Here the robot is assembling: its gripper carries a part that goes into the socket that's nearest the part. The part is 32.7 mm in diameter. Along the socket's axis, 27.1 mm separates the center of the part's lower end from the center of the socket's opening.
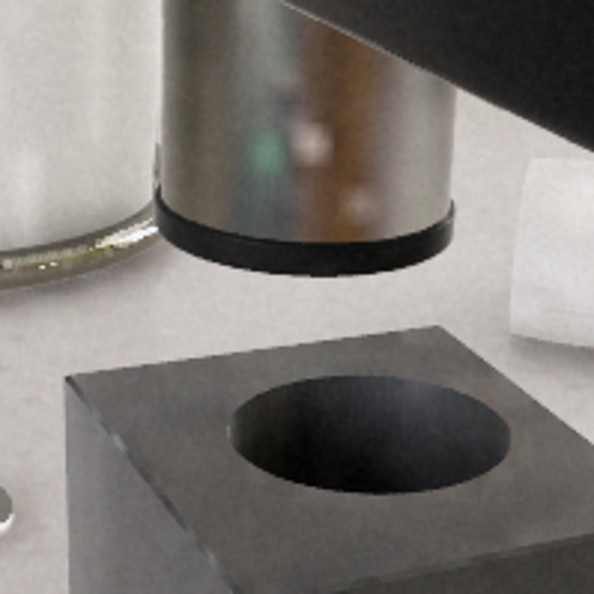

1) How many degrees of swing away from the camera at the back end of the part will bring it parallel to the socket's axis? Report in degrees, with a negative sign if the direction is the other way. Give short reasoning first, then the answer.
If it were straight, the part would be seen about 71° from end-on
It's seen about 72° from end-on
Its back end leans 72 - 71 = 1° farther from the camera, so its leading end points closer to the camera
=> -1
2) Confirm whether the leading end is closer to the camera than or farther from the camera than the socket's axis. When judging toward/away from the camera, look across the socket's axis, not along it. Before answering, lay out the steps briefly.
Leading end at (305, 228), socket at (370, 430)
Gap along the axis ≈ 27.1 mm
Pushed straight in, it lands at (299, 451)
Its miss has a component of 22.5 px closer to the camera
Scale that way ≈ 3.61 px/mm
Offset = 22.5 / 3.61 = 6.2 mm
=> closer
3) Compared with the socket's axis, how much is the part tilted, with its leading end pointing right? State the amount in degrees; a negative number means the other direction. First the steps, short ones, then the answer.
Leading end at (305, 228)
20 mm back along its center line: (312, 48)
If it were straight, that would be at (309, 48)
The difference has a component of 2.4 px right
At about 9.51 px/mm, that's 2.4 / 9.51 = 0.3 mm
Its back end leans asin(0.3 / 20) = 1° that way, so its leading end points left
=> -1
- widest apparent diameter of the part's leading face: 300 px
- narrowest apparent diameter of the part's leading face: 95 px
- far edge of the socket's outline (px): (370, 375)
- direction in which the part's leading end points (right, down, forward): [-0.07, 0.92, 0.39]
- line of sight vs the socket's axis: 65°
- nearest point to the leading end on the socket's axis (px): (379, 213)
